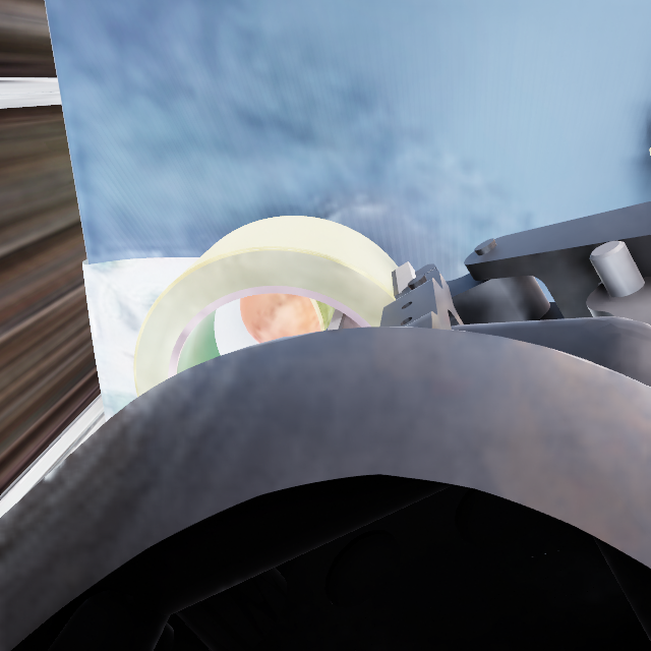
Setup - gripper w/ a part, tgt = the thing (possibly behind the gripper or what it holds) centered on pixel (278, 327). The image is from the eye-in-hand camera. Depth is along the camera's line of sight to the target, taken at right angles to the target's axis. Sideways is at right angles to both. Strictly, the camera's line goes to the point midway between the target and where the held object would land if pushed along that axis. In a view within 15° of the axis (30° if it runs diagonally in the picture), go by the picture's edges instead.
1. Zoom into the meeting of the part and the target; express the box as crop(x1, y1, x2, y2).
crop(50, 110, 450, 510)
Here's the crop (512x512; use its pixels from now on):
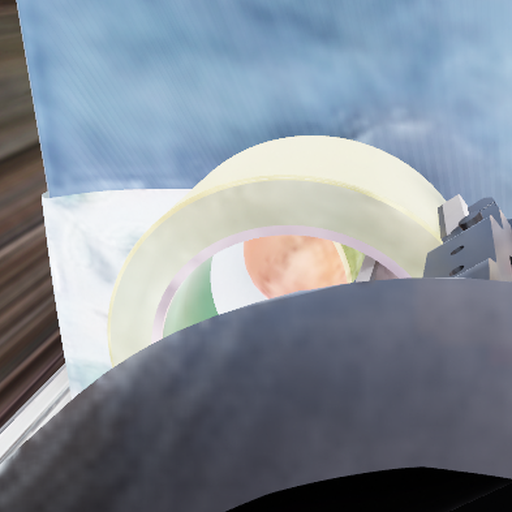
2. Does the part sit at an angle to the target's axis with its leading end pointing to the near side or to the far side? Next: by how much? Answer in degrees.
4° to the far side
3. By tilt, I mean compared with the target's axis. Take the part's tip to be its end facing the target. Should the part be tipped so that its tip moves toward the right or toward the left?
Its tip should move toward the right.
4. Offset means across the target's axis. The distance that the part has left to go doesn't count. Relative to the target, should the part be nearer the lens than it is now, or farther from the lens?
Farther
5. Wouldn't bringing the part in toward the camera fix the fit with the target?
No
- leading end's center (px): (318, 289)
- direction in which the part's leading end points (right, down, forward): [0.06, -0.41, 0.91]
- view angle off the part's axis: 26°
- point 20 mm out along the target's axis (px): (279, 306)
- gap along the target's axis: 7 mm
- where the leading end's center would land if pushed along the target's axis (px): (322, 279)
